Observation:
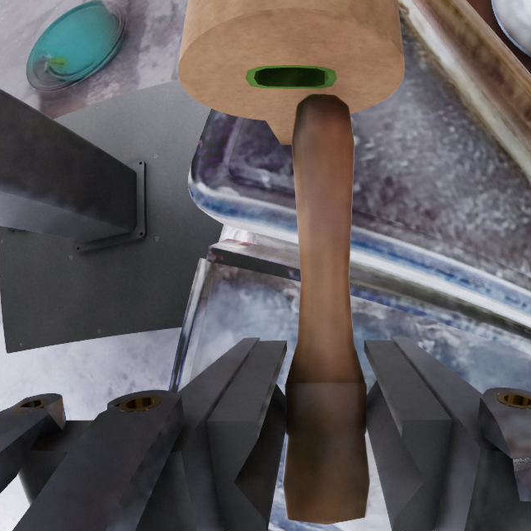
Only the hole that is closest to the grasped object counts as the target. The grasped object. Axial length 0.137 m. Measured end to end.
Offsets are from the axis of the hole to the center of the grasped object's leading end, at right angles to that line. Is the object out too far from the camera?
No
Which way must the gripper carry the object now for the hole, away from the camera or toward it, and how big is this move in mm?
Away from the camera, 1.1 mm.
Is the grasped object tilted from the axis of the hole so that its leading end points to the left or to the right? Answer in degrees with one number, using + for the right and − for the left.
0
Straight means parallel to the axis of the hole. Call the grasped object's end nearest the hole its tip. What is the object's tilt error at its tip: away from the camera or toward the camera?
The tip is off by 14° away from the camera.
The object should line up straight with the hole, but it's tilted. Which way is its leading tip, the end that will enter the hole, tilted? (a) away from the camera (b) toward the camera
a
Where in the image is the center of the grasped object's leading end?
(322, 96)
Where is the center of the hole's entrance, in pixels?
(291, 77)
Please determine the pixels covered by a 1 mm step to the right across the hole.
2.9
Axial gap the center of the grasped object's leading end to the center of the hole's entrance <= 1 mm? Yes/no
No
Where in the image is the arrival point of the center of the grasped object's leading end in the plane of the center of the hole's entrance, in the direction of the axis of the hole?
(322, 75)
